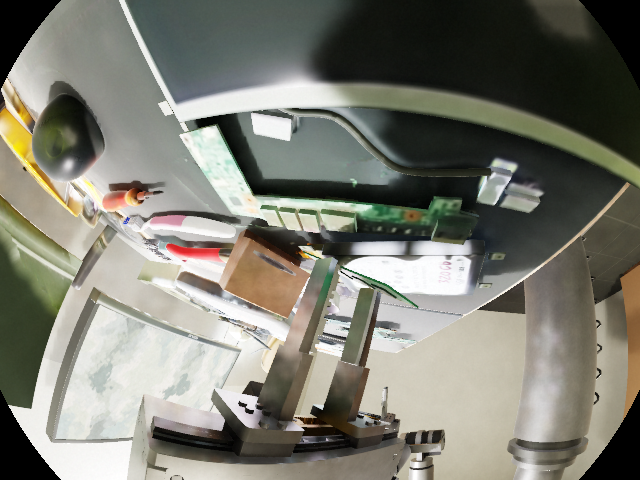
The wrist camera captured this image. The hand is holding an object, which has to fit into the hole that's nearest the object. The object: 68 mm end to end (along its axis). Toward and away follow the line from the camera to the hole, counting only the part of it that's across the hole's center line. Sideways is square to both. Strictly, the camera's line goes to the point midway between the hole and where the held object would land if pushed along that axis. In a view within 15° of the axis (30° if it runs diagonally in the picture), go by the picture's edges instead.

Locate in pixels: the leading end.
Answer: x=320, y=262
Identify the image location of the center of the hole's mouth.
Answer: x=275, y=263
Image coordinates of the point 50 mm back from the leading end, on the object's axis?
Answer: x=376, y=285
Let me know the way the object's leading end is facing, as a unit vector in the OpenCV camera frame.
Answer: [-0.53, -0.15, 0.84]
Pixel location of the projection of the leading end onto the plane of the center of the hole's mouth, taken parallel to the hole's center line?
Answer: x=300, y=256
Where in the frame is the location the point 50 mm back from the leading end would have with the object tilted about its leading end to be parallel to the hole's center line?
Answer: x=377, y=279
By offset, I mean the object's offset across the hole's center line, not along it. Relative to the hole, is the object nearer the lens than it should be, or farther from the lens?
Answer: Farther
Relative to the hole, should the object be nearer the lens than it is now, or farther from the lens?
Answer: Nearer
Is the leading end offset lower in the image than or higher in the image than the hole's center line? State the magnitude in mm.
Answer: Higher, 11 mm
